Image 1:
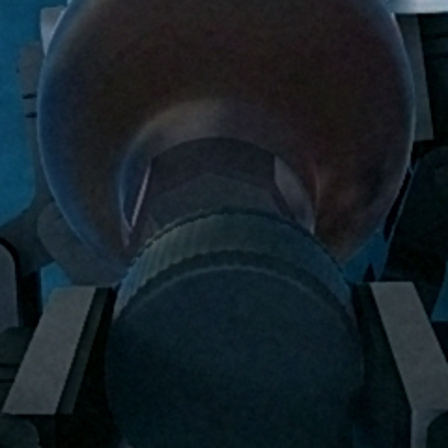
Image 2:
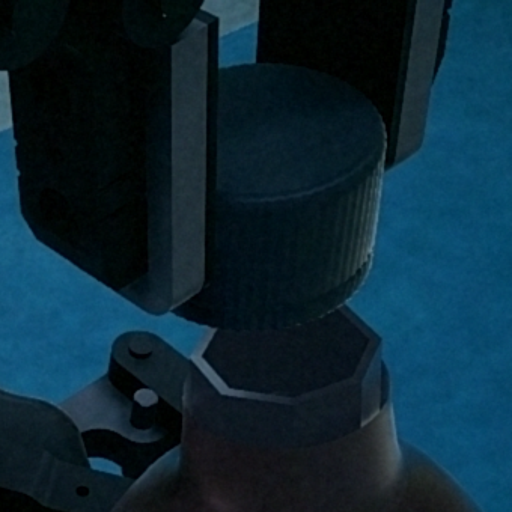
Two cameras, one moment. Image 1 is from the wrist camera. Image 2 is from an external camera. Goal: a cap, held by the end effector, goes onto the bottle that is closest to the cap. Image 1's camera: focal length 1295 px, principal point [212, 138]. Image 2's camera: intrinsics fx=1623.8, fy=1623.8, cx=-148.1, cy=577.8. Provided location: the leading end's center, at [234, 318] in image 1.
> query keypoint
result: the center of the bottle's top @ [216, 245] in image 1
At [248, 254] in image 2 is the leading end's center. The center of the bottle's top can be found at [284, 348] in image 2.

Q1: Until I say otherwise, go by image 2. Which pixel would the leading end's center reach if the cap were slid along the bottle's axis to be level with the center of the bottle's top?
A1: [252, 348]
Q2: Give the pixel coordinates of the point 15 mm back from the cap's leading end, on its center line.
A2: [256, 154]
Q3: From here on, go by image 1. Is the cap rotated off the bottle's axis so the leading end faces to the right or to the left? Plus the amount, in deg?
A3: 0 degrees
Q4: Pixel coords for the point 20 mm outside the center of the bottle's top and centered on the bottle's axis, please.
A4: [212, 317]
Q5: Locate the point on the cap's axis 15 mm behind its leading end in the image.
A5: [233, 366]
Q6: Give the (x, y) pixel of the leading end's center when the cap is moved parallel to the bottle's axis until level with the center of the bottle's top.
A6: [236, 266]
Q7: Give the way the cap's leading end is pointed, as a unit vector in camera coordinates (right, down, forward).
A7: [0.02, -0.22, 0.97]
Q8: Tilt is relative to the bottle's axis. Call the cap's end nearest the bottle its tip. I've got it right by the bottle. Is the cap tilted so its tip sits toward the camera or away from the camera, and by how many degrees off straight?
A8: Tip away from the camera, 8°
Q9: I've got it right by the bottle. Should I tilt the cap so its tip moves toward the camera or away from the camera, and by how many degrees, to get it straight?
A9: Tip toward the camera, 8°
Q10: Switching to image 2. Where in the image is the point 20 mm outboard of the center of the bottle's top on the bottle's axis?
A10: [281, 216]
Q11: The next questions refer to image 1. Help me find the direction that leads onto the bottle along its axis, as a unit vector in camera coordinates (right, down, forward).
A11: [0.03, -0.35, 0.94]
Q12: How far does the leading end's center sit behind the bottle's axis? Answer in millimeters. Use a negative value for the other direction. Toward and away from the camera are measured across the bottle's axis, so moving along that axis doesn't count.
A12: +3.0
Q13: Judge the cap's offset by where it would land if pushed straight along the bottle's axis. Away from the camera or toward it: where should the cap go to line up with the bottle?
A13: Toward it
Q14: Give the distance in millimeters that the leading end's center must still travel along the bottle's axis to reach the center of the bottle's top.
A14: 14.6 mm
